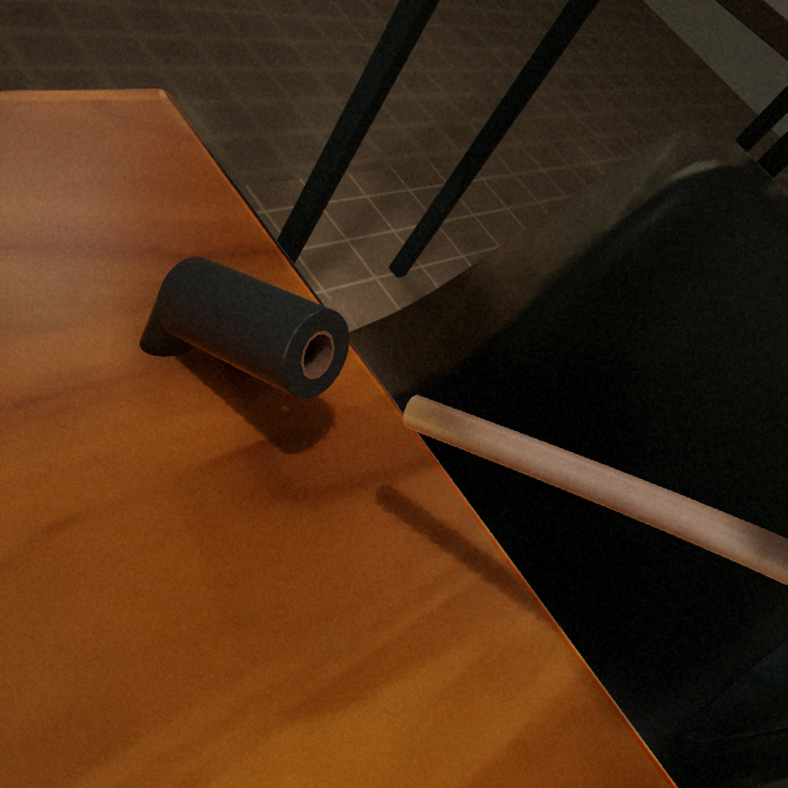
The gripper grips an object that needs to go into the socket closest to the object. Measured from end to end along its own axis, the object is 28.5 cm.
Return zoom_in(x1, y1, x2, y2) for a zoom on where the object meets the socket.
zoom_in(220, 210, 530, 520)
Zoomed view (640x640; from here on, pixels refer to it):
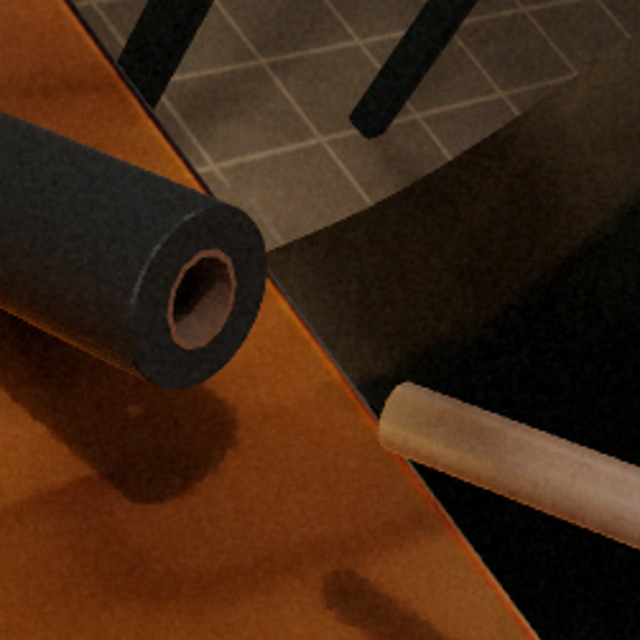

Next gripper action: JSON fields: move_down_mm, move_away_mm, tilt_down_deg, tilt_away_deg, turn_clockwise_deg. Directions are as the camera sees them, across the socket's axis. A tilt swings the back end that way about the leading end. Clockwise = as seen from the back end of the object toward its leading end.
{"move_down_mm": -3.1, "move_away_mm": -5.2, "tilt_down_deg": 5, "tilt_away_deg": -7, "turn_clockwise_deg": 0}

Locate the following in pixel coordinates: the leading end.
(393, 414)

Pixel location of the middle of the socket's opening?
(202, 299)

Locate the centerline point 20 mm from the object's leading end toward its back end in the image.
(536, 466)

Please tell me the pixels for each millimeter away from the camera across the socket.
4.7

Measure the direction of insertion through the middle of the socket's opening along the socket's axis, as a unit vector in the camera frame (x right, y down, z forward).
[-0.77, -0.36, 0.52]

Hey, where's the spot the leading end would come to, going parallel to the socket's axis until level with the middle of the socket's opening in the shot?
(214, 330)

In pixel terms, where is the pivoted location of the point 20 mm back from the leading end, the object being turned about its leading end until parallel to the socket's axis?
(524, 476)
